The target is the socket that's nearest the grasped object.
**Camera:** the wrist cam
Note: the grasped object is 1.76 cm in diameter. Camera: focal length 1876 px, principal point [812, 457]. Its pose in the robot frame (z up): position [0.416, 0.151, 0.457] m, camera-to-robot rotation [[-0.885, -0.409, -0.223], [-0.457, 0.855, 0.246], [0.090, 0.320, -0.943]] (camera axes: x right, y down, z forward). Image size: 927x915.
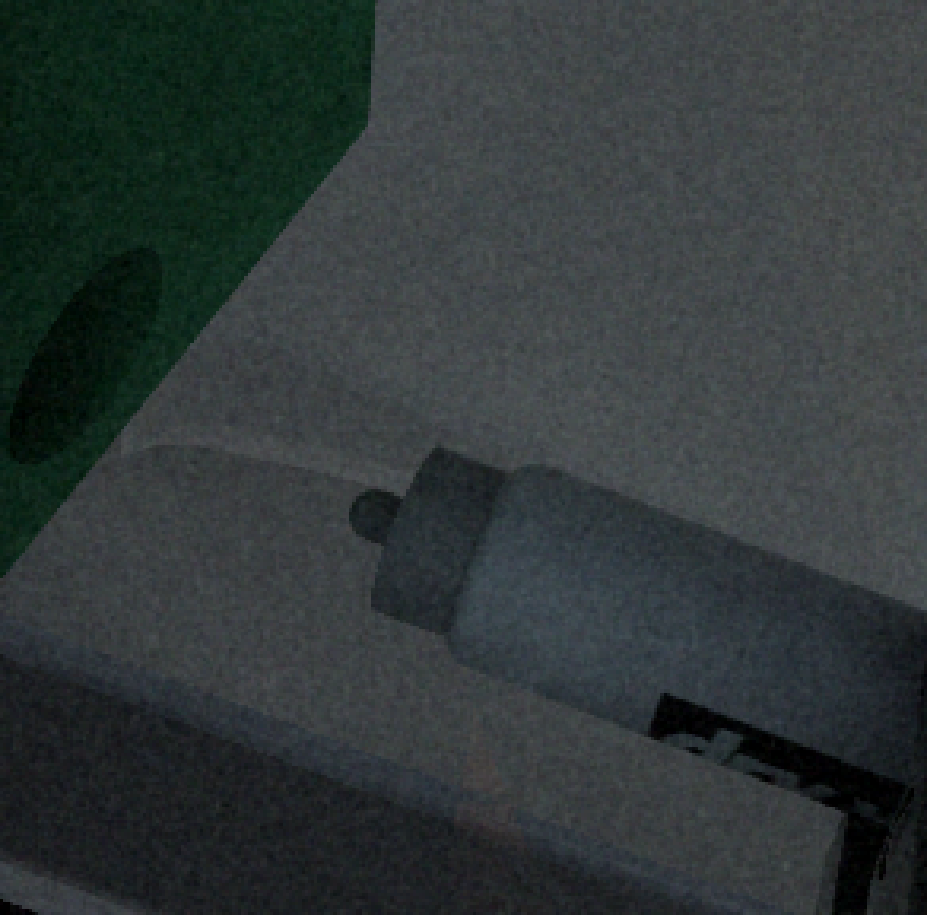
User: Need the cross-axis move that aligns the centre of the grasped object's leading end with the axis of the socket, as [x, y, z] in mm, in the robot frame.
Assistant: [-0.7, 1.0, -3.1]
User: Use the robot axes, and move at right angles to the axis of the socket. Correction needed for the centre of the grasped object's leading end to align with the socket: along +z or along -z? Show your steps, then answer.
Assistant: Move down in the image ≈ -0.2 mm, along [0.10, 0.93, 0.37]
Move farther from the camera ≈ 3.3 mm, along [-0.21, 0.38, -0.90]
z: -0.2 × 0.37 + 3.3 × -0.9 = -3.0 mm
Answer: -z
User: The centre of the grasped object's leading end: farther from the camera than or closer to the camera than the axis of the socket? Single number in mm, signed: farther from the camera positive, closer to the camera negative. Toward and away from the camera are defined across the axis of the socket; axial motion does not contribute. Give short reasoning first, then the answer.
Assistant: Leading end at [351, 506], socket at [88, 356]
Gap along the axis ≈ 25.7 mm
Pushed straight in, it lands at [74, 351]
Its miss has a component of 14.7 px closer to the camera
Scale that way ≈ 4.46 px/mm
Offset = 14.7 / 4.46 = 3.3 mm
Answer: -3.3
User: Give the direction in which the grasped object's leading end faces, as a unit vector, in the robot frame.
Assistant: [0.97, 0.12, -0.19]
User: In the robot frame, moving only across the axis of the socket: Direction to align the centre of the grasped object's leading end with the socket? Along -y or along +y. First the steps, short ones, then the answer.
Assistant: Move down in the image ≈ -0.2 mm, along [0.10, 0.93, 0.37]
Move farther from the camera ≈ 3.3 mm, along [-0.21, 0.38, -0.90]
y: -0.2 × 0.93 + 3.3 × 0.38 = 1.1 mm
Answer: +y
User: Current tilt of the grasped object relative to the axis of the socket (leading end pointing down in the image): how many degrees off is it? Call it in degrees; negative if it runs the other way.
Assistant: 8
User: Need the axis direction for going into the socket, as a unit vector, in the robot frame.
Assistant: [0.97, -0.02, -0.24]
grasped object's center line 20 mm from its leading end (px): [581, 594]
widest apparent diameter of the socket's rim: 251 px
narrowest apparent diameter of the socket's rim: 90 px
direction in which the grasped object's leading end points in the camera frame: [-0.93, -0.36, -0.01]
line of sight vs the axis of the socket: 70°
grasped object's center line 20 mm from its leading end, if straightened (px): [566, 626]
